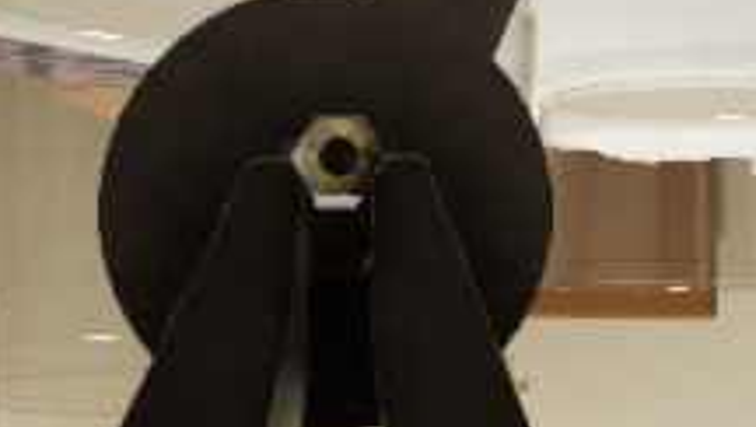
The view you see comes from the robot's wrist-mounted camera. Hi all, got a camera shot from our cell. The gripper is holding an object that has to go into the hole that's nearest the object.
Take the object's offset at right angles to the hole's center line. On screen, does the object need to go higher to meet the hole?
No
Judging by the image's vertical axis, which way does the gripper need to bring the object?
Down
